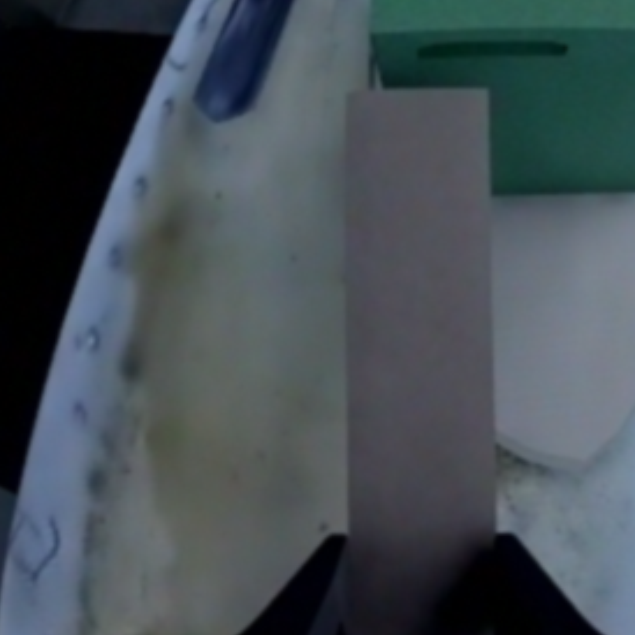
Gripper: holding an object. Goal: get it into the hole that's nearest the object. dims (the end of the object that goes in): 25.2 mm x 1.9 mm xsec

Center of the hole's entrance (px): (492, 48)
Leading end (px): (416, 90)
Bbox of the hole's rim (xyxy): [415, 40, 566, 58]
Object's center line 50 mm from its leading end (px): (419, 377)
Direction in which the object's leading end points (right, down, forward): [-0.02, -0.99, 0.11]
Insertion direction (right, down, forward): [-0.03, -0.97, 0.25]
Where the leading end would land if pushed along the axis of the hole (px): (416, 48)
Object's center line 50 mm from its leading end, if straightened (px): (423, 374)
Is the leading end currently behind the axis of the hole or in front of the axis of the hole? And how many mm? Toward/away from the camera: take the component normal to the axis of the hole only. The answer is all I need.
In front, 1 mm
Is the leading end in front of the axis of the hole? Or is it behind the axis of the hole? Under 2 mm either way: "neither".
neither
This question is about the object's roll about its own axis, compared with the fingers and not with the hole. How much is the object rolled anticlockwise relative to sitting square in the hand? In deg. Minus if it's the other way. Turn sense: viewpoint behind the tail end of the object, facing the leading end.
1
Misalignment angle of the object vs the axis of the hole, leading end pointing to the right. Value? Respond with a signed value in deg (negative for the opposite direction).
1
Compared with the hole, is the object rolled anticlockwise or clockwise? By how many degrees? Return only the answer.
Clockwise, 1 deg
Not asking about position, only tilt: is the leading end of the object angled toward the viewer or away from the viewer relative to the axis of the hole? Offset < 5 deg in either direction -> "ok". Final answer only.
Toward
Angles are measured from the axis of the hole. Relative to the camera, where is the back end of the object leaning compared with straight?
Away from the camera
